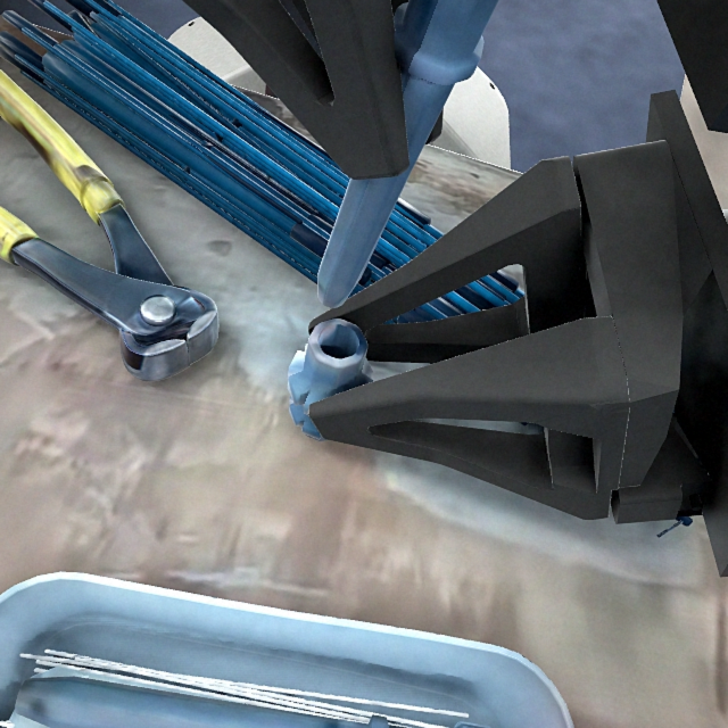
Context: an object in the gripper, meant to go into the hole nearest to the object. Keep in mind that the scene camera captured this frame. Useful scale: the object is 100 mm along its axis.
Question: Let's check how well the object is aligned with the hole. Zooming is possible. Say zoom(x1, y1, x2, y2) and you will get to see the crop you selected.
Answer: zoom(180, 120, 440, 380)
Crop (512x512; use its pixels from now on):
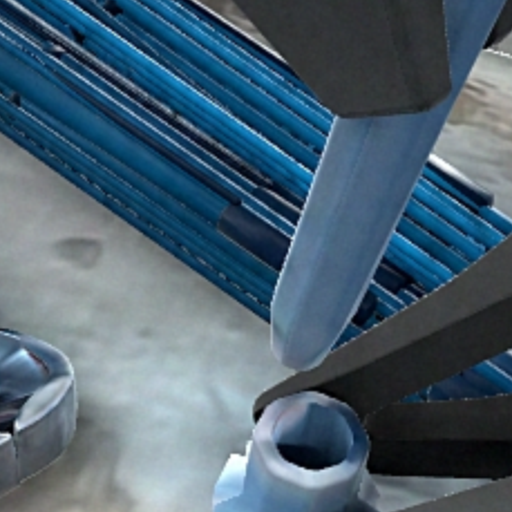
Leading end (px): [298, 347]
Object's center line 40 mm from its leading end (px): [386, 136]
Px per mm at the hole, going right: 7.8
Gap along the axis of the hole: 11.7 mm
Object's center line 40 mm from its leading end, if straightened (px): [348, 98]
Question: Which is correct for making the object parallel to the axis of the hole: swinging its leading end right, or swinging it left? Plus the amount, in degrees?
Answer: Right, 6°
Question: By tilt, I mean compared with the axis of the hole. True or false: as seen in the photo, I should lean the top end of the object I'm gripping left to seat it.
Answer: True
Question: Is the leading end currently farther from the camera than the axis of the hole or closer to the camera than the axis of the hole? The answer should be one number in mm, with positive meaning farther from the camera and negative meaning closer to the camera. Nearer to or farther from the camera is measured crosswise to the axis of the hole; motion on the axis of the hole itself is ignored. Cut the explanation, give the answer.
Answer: 4.3
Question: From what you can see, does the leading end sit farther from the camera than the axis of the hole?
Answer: Yes
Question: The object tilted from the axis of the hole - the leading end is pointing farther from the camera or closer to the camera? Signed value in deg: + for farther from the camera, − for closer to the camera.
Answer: 5
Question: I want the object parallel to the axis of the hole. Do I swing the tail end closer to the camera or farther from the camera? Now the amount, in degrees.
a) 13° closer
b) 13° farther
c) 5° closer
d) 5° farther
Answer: d
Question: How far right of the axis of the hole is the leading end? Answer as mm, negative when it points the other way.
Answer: -4.2
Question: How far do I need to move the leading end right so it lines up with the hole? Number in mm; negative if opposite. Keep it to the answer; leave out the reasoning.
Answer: 4.2
